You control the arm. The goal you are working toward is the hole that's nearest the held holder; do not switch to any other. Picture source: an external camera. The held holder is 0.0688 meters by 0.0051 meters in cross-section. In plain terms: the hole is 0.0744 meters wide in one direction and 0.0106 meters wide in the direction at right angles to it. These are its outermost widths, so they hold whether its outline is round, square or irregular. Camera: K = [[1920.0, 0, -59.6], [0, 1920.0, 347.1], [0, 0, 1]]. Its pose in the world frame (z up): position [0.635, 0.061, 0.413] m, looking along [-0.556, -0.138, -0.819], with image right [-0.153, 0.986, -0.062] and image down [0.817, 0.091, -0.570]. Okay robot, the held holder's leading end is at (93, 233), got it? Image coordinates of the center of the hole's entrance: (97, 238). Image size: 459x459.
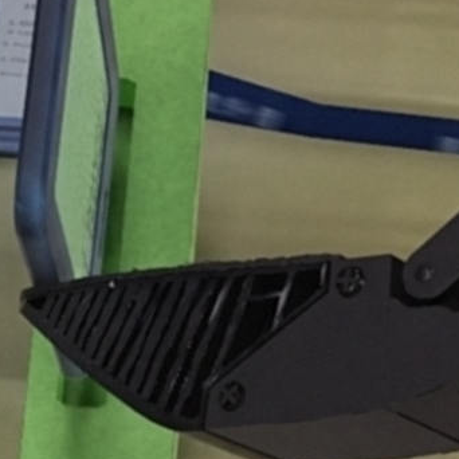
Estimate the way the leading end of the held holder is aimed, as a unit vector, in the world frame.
[-0.35, 0.03, -0.94]
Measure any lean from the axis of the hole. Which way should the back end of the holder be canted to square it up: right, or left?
It should be canted right.
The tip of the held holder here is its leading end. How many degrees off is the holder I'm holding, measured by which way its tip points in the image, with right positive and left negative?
2°
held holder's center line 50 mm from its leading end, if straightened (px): (84, 151)
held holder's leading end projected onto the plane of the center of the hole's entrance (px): (93, 237)
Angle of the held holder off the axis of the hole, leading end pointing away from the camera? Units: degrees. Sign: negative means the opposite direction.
0
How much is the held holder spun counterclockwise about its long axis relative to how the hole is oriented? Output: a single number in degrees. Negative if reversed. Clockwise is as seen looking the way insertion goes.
-1
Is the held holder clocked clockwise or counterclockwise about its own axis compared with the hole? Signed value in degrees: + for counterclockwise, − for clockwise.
-1
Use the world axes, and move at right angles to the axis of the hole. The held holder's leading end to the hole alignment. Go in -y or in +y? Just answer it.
+y
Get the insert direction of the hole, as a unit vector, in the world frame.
[-0.35, 0.00, -0.94]
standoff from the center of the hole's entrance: 0.003 m
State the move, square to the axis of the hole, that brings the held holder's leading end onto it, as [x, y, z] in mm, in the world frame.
[0.2, 0.7, -0.1]
